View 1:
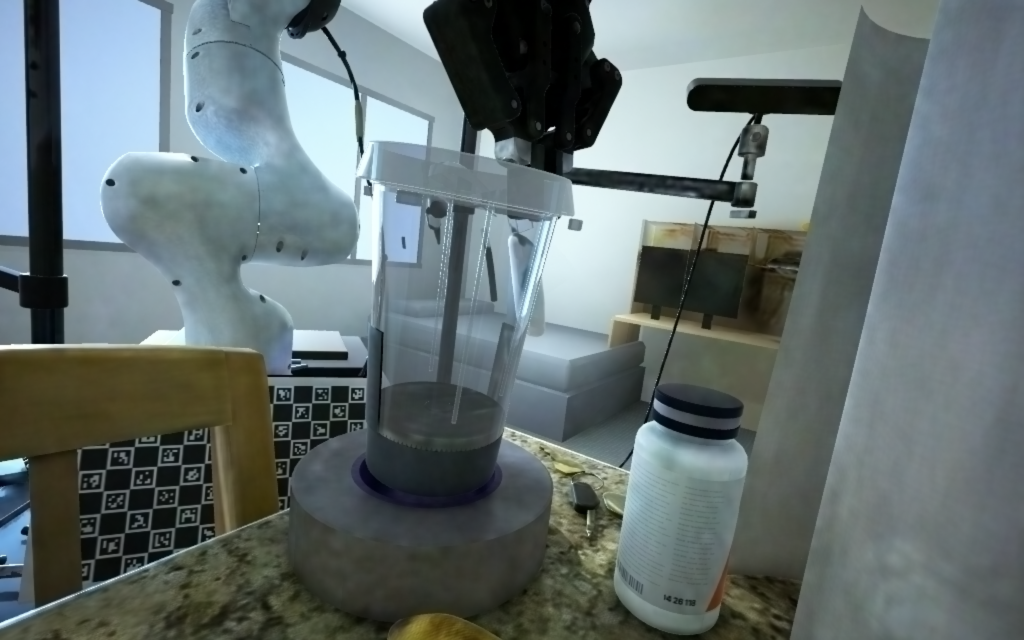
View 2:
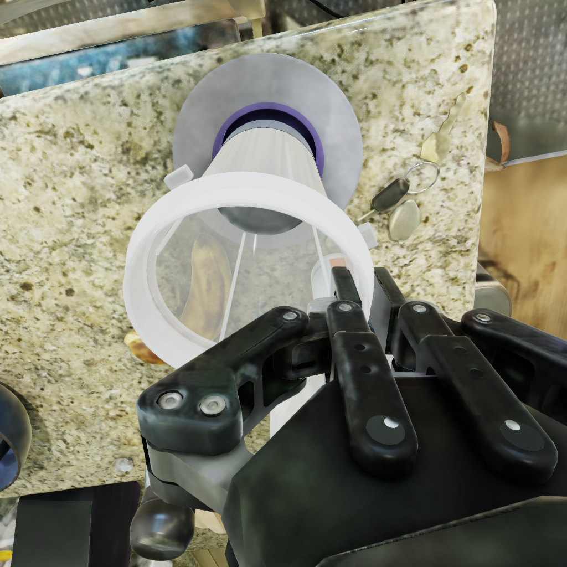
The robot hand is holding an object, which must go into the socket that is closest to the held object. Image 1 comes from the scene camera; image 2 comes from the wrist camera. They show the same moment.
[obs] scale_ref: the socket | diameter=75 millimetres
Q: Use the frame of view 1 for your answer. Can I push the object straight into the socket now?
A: No. Swing the object's tail end 2° to the left and 5° further from the camera, pivoting on its leading end. Shift the object 1 mm to the left and 3 mm further from the camera. Then guide it straight in.
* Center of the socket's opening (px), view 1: (428, 468)
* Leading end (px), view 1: (431, 460)
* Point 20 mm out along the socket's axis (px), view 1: (432, 434)
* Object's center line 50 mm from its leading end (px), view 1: (443, 376)
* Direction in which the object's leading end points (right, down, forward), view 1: [-0.16, 0.96, 0.22]
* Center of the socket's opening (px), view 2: (268, 163)
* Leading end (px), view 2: (266, 169)
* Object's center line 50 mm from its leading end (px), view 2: (263, 198)
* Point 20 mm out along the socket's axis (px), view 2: (267, 170)
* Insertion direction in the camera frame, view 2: [-0.01, -0.52, 0.85]
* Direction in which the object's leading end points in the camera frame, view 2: [0.01, -0.60, 0.80]
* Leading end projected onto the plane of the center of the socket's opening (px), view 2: (266, 167)
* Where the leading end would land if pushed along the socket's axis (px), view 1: (430, 471)
